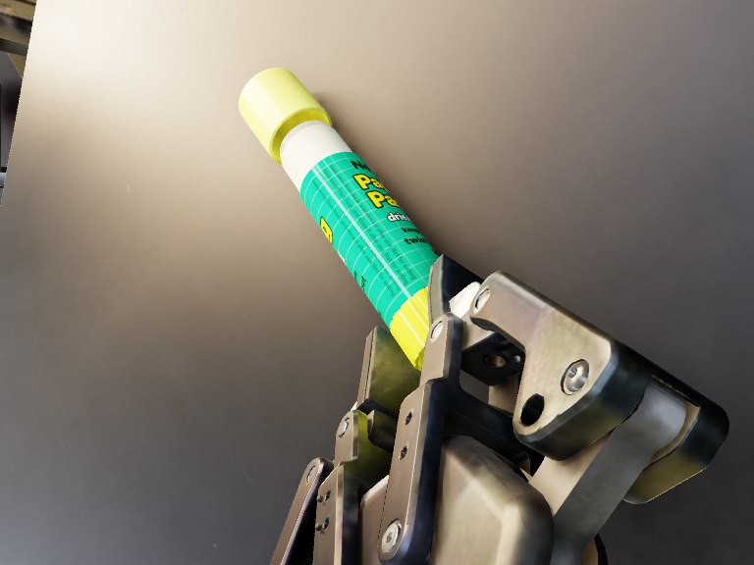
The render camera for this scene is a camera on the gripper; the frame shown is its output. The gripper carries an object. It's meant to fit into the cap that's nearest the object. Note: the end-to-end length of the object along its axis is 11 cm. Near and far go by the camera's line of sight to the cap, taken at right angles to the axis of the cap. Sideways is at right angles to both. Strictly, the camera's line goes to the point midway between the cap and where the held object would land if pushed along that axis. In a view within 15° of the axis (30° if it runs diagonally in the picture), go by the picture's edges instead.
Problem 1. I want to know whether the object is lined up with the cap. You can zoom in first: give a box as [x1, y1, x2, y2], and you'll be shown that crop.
[230, 90, 470, 330]
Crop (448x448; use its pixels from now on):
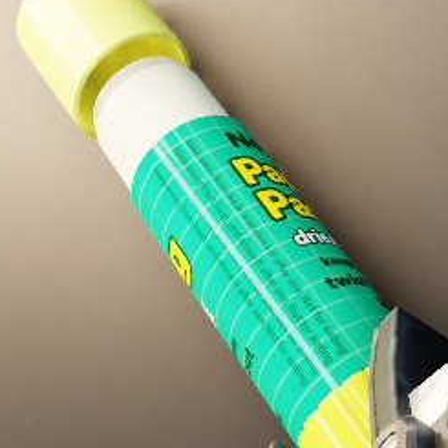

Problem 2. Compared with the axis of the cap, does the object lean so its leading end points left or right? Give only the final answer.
Right

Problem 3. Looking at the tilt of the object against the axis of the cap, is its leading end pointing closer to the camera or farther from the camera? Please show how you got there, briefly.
Leading end at (141, 101)
50 mm back along its center line: (250, 249)
If it were straight, that would be at (259, 250)
The difference has a component of 5.8 px closer to the camera
At about 2.48 px/mm, that's 5.8 / 2.48 = 2.3 mm
Its rear end leans asin(2.3 / 50) = 3° that way, so its leading end points farther from the camera
Final answer: Farther

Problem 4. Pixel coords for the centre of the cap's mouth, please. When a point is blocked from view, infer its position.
(133, 89)

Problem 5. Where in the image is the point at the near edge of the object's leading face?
(116, 69)

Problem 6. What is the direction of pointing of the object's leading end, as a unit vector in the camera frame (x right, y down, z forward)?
[-0.51, -0.72, 0.47]

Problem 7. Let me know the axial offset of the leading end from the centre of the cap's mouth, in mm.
2.5 mm

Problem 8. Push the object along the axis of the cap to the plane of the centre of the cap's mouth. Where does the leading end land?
(136, 94)
